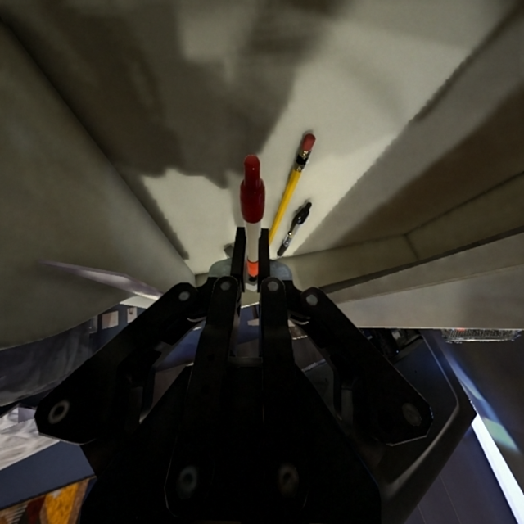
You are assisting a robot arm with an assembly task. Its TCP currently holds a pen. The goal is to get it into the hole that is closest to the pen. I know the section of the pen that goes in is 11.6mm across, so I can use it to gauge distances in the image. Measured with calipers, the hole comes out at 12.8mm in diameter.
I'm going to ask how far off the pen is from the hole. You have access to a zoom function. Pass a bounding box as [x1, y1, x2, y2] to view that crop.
[210, 230, 310, 330]
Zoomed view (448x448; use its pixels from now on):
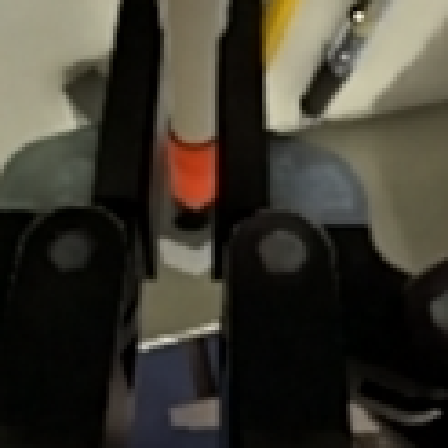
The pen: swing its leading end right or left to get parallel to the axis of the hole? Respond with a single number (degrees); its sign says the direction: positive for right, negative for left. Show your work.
Leading end at (195, 200)
50 mm back along its center line: (195, 132)
If it were straight, that would be at (196, 136)
The difference has a component of 0.5 px left
At about 5.04 px/mm, that's 0.5 / 5.04 = 0.1 mm
Its back end leans asin(0.1 / 50) = 0° that way
So: 0
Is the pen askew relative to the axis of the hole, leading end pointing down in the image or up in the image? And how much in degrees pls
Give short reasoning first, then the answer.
Leading end at (195, 200)
50 mm back along its center line: (195, 132)
If it were straight, that would be at (196, 136)
The difference has a component of 3.8 px up in the image
At about 4.77 px/mm, that's 3.8 / 4.77 = 0.8 mm
Its back end leans asin(0.8 / 50) = 1° that way, so its leading end points down in the image
So: 1 degree down
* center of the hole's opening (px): (191, 209)
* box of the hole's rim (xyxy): [168, 187, 213, 232]
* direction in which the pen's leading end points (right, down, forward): [-0.05, 0.34, 0.94]
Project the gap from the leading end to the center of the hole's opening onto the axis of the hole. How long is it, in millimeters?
Hard to tell from nearly end-on: probably 0 to 20 mm. A side view would settle it.
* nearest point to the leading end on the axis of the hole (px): (190, 200)
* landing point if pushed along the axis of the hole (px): (195, 210)
